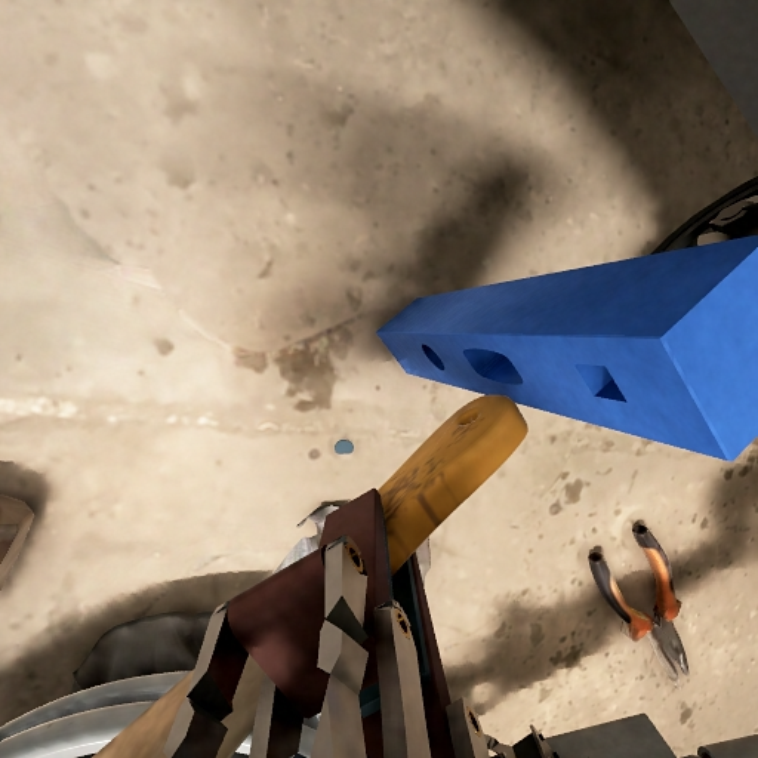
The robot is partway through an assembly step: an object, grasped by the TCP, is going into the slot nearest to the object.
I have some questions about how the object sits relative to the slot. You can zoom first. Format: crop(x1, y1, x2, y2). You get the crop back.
crop(330, 210, 680, 560)
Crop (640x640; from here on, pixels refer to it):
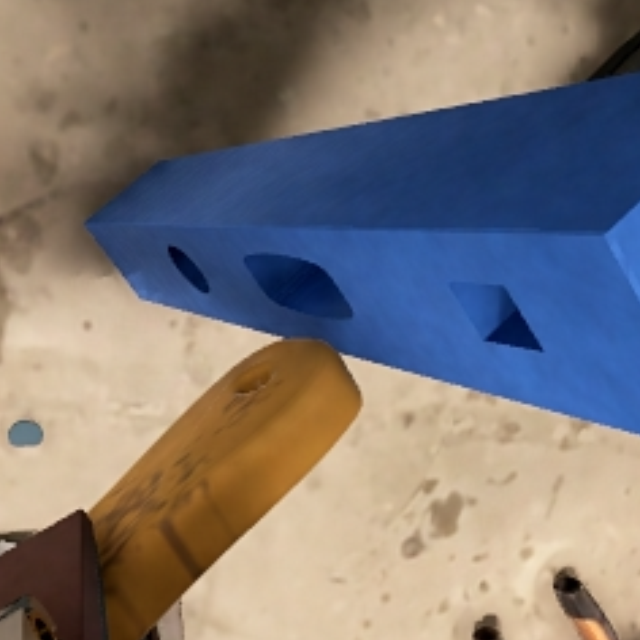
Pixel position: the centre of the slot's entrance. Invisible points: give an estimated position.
[294, 285]
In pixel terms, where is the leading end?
[318, 362]
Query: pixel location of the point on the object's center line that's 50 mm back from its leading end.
[171, 512]
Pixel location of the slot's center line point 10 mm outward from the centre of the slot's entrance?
[261, 313]
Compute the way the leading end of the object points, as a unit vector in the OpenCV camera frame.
[0.70, -0.58, 0.42]
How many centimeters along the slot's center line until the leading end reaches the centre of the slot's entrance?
0.63 cm
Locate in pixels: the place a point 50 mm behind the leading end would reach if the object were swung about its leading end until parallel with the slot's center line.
[153, 511]
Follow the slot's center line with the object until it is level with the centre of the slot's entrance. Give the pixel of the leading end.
[338, 344]
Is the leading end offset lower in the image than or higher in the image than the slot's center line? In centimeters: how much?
lower, 1.63 cm
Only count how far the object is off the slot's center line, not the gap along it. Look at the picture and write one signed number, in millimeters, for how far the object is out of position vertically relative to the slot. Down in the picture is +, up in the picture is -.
+16.3 mm
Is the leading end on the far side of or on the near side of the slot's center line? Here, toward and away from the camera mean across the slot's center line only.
far side
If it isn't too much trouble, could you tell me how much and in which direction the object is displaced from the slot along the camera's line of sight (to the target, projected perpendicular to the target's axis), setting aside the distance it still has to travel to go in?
6.0 mm away from the camera
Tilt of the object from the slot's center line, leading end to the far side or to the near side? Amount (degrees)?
far side, 15.8°
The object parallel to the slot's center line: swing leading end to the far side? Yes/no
no
